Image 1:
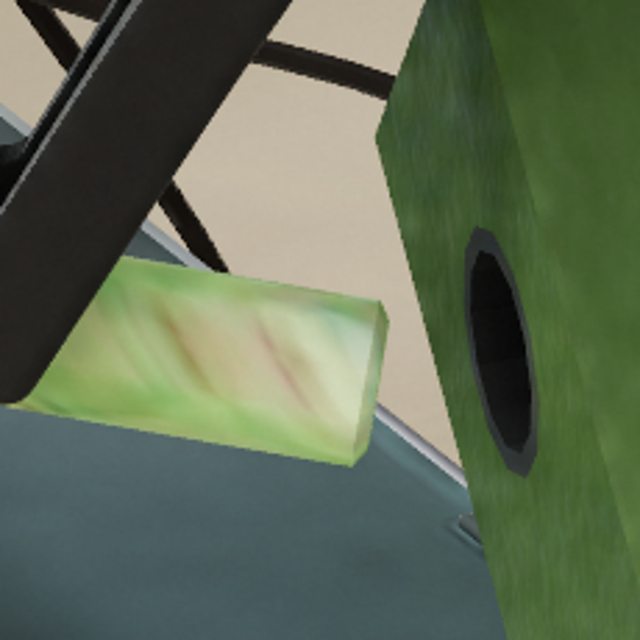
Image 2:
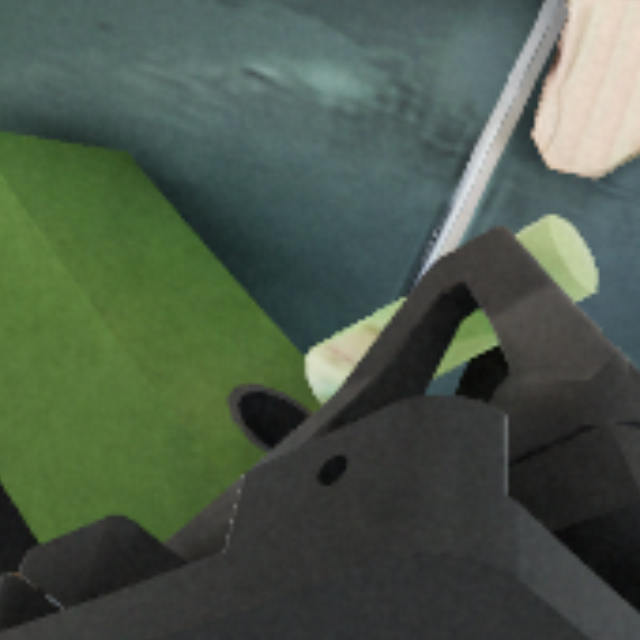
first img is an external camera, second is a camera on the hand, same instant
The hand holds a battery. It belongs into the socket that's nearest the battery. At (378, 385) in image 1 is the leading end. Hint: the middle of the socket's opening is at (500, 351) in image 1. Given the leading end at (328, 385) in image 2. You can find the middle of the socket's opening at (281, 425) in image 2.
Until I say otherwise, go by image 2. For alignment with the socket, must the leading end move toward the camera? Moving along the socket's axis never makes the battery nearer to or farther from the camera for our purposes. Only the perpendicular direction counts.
yes

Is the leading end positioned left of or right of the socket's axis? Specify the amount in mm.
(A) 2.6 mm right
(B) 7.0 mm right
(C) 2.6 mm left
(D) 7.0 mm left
A

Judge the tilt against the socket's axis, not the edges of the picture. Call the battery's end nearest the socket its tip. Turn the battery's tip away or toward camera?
toward

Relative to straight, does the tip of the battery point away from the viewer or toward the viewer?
away

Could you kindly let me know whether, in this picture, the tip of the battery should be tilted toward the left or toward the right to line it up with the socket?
The tip should be tilted toward the right.

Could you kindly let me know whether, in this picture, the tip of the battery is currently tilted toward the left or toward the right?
The tip is tilted toward the left.
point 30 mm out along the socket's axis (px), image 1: (146, 414)
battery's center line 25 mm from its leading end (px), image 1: (78, 333)
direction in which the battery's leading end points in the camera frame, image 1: [0.99, 0.17, 0.00]
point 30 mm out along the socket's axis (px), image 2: (372, 292)
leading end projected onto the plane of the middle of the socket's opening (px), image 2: (300, 425)
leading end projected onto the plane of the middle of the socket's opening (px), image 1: (489, 365)
